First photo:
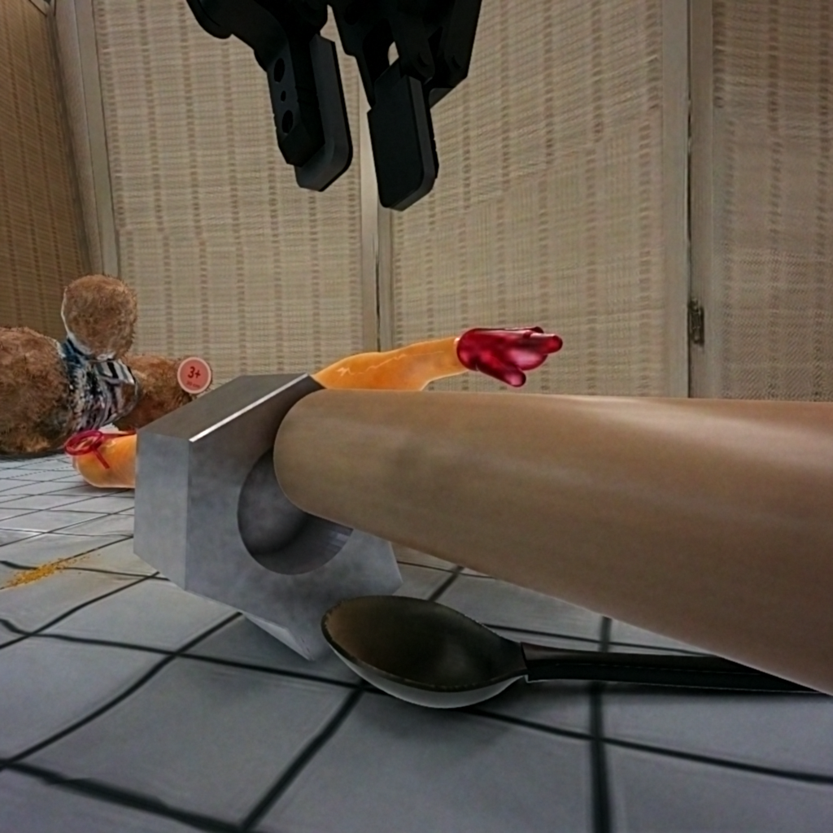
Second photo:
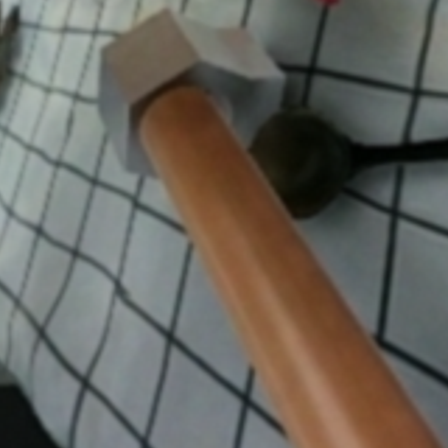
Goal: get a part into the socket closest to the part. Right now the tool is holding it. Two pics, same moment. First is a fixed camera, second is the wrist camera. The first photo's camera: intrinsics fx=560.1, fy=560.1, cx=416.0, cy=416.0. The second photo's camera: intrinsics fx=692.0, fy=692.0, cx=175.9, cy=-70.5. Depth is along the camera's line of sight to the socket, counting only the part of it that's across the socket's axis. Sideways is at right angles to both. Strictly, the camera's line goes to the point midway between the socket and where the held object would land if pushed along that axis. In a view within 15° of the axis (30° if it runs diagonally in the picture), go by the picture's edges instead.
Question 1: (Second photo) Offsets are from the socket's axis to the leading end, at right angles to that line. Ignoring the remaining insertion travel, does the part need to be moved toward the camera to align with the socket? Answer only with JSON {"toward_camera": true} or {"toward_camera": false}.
{"toward_camera": false}

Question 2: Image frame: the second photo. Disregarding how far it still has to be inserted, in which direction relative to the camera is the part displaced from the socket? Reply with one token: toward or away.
toward

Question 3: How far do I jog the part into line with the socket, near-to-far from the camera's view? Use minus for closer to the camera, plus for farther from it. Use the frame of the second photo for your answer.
+11.6 mm

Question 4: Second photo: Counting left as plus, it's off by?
3.6 mm

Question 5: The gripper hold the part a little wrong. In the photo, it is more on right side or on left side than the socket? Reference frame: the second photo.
Left side
